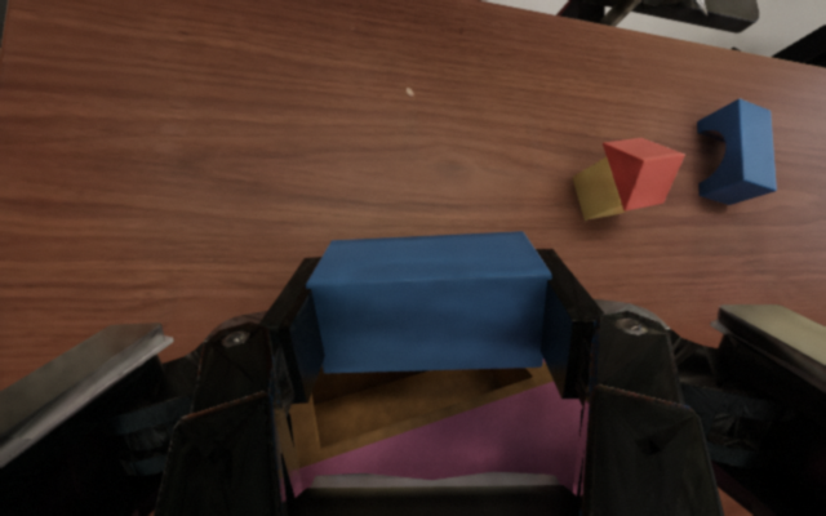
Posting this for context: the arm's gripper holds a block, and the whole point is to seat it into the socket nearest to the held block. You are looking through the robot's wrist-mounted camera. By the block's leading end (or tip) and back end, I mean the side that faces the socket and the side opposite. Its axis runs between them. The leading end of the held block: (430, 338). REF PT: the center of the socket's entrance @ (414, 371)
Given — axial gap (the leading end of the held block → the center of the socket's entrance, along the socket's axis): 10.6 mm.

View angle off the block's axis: 53°
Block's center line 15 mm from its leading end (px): (428, 296)
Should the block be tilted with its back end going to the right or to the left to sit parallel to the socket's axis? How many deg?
0°
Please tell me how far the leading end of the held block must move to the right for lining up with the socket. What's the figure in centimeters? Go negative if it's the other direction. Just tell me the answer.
-0.54
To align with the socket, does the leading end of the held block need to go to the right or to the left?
Left
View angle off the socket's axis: 48°
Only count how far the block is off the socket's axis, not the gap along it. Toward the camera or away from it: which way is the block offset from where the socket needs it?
Away
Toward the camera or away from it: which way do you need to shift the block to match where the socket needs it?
Toward
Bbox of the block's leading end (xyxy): [322, 309, 543, 374]
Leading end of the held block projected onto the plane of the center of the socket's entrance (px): (431, 366)
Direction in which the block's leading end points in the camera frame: [0.06, 0.90, 0.42]
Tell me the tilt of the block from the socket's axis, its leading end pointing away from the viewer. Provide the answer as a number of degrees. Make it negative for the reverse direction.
0
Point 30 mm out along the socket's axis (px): (409, 287)
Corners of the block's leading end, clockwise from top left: (343, 315), (518, 309), (543, 368), (322, 374)
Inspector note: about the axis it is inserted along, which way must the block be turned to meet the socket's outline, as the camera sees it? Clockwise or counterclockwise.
counterclockwise
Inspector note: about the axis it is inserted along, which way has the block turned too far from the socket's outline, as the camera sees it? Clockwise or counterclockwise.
clockwise
